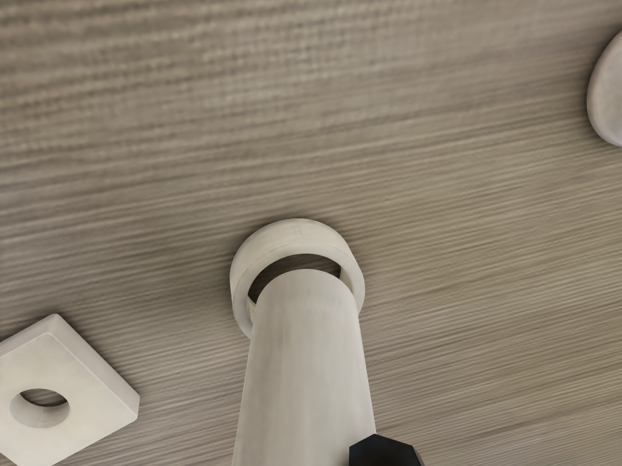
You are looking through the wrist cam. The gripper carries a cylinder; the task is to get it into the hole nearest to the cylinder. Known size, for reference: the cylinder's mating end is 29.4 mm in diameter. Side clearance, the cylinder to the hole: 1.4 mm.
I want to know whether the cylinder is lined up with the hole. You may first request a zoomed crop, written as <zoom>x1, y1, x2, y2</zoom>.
<zoom>180, 126, 520, 466</zoom>
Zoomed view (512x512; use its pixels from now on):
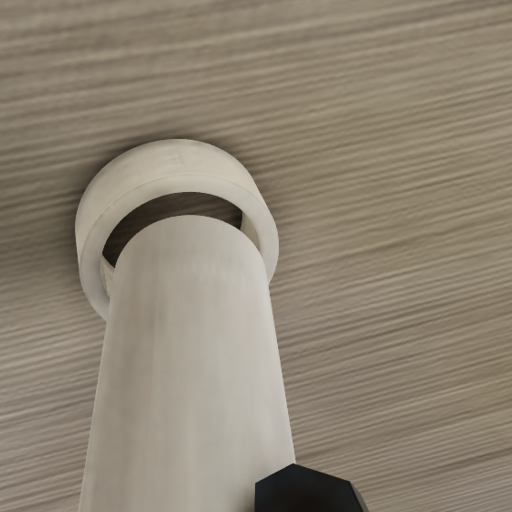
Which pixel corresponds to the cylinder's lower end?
[190, 278]
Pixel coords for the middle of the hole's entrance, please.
[181, 263]
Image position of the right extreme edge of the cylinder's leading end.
[264, 262]
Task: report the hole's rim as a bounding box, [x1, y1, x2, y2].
[100, 192, 259, 327]
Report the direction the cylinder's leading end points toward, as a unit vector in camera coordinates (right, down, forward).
[-0.01, -0.44, 0.90]
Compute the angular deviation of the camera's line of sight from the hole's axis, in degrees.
37
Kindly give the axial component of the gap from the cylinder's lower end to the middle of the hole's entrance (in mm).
7.4
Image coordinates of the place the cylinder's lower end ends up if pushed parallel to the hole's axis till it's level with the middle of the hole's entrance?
[183, 256]
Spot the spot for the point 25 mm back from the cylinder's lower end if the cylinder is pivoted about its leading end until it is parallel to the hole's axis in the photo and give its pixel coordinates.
[217, 367]
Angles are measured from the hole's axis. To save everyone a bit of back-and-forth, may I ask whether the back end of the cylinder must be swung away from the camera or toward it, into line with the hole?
Away
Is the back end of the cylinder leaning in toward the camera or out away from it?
toward
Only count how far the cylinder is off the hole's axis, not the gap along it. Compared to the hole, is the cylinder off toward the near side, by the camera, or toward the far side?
Toward the near side, 1.4 mm.
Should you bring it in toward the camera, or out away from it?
Out away from it
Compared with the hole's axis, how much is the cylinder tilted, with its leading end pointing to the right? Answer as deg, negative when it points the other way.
10
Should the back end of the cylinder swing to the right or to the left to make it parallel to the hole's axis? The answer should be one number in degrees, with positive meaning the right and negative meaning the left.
10
